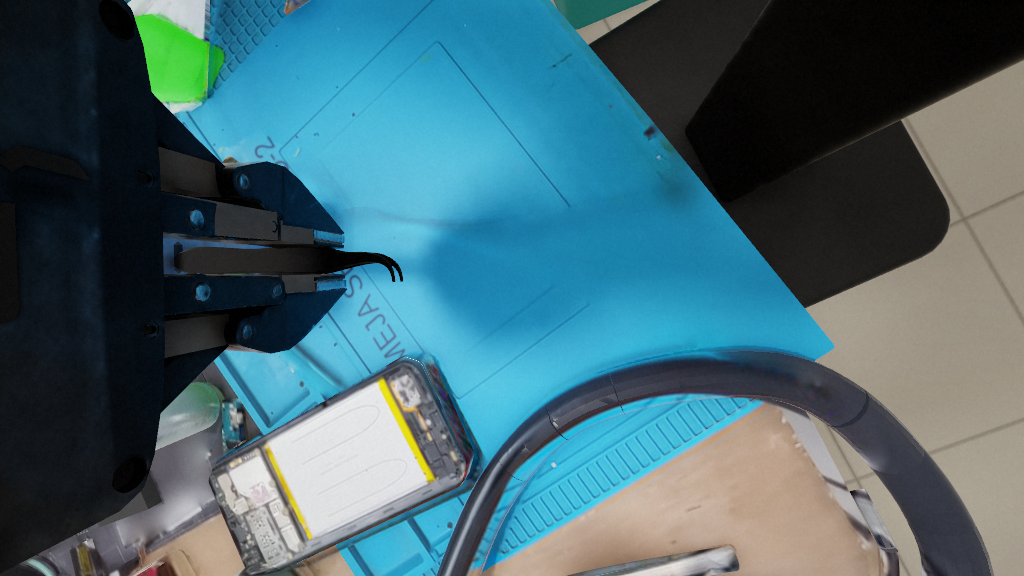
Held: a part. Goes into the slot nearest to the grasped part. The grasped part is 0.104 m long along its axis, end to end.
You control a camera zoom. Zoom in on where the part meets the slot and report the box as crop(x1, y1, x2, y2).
crop(140, 200, 280, 340)
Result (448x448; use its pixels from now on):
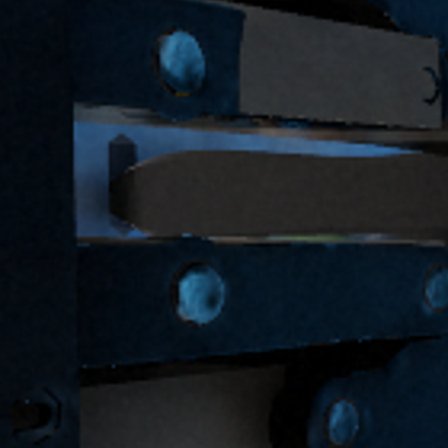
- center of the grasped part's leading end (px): (118, 197)
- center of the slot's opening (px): (123, 184)
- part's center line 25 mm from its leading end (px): (267, 196)
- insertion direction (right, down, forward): [-0.98, -0.01, 0.19]
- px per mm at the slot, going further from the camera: 7.4
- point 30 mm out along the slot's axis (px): (315, 184)
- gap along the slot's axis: 1 mm
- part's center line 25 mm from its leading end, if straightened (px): (279, 198)
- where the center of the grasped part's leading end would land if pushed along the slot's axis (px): (111, 197)

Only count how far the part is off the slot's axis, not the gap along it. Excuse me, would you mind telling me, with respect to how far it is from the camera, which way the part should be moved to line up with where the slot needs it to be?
Farther from the camera

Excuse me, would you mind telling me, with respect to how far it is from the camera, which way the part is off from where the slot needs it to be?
Too near the camera

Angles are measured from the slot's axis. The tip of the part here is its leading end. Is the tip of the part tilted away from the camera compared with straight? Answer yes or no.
yes

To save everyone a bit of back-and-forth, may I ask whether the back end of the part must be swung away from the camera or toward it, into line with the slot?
Away

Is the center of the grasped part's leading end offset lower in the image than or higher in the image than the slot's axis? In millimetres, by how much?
2 mm lower

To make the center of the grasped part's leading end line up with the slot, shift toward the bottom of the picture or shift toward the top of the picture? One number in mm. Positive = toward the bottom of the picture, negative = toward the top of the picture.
-2

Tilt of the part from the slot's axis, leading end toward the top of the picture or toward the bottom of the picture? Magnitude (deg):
0°
